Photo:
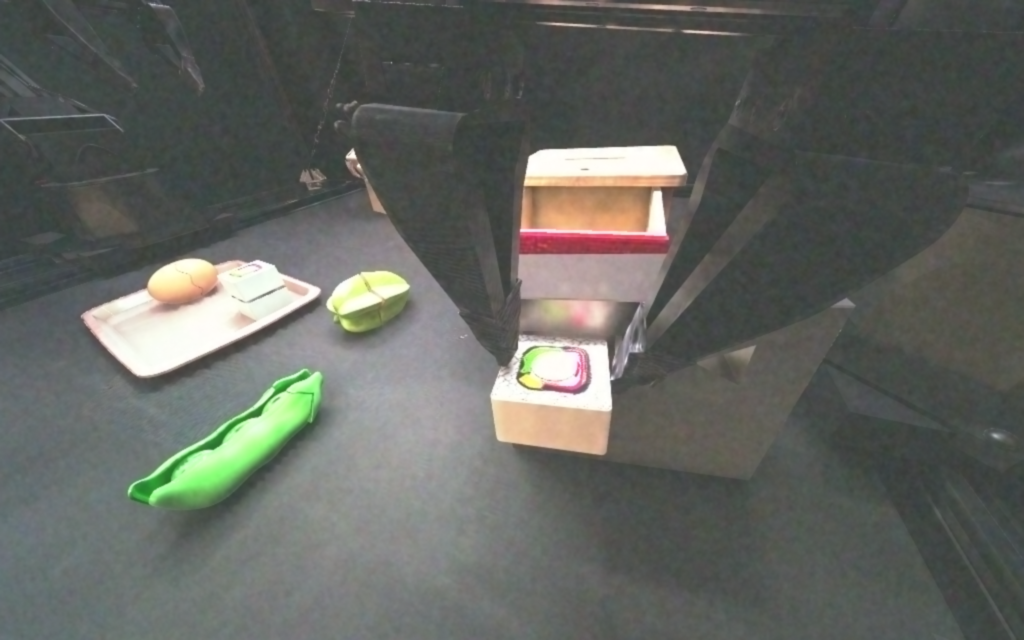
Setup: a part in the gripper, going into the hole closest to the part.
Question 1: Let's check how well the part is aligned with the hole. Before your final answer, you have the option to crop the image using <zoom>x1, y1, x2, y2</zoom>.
<zoom>460, 280, 660, 480</zoom>
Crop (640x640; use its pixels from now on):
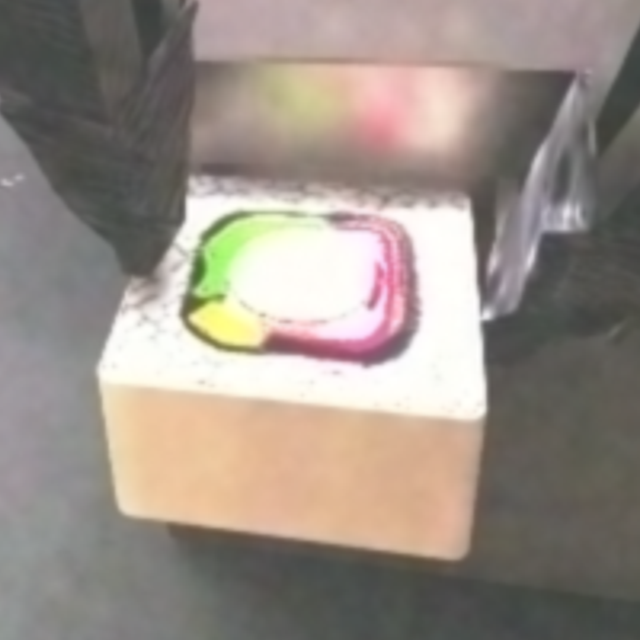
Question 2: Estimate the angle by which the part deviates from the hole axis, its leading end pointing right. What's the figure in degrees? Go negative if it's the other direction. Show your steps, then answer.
Leading end at [315, 247]
30 mm back along its center line: [287, 423]
If it were straight, that would be at [288, 435]
The difference has a component of 2.1 px left
At about 9.63 px/mm, that's 2.1 / 9.63 = 0.2 mm
Its tail end leans asin(0.2 / 30) = 0° that way
=> 0
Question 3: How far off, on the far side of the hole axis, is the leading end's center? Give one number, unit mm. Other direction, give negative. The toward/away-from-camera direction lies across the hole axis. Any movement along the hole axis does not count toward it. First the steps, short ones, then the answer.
Leading end at [315, 247], hole at [353, 238]
Gap along the axis ≈ 2.7 mm
Pushed straight in, it lands at [317, 233]
Its miss has a component of 0.4 px towards the camera
Scale that way ≈ 5.77 px/mm
Offset = 0.4 / 5.77 = 0.1 mm
=> -0.1
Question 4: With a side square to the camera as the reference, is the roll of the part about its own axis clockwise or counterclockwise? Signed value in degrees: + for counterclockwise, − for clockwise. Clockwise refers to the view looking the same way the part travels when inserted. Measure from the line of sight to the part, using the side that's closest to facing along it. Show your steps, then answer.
Across its leading end, its midline runs from [176, 236] to [463, 258]
Square to the camera, that would run from [175, 223] to [460, 271]
So it's rolled about 7° counterclockwise
=> 7
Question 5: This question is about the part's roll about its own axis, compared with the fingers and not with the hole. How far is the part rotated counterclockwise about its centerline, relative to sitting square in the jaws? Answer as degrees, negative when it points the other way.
9
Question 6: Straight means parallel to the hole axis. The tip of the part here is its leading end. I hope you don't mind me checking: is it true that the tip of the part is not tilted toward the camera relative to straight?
Yes
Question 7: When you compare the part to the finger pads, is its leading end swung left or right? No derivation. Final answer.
left
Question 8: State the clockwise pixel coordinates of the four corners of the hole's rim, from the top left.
[200, 159], [520, 175], [502, 315], [213, 292]
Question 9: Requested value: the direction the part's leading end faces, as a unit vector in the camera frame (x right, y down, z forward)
[0.22, -0.52, 0.83]
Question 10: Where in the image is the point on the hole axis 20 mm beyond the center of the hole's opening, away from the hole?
[343, 353]
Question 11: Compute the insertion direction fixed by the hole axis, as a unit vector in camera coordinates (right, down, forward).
[0.21, -0.57, 0.79]
